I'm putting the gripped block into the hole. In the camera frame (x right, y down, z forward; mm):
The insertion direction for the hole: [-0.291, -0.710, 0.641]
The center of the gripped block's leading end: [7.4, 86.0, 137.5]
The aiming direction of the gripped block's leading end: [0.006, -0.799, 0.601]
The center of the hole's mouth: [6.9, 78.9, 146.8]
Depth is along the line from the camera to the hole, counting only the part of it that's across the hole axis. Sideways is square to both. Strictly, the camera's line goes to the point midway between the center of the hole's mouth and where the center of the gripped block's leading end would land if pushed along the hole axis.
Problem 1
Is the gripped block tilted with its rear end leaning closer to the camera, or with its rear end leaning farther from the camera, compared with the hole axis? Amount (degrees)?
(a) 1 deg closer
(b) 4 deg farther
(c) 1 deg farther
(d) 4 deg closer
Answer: b
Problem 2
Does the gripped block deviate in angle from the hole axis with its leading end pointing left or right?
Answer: Right
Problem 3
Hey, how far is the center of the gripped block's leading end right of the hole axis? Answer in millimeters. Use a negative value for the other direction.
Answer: -2.7
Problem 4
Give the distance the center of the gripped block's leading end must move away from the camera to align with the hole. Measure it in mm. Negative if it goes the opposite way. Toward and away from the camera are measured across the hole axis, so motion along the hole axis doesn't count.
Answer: 2.4
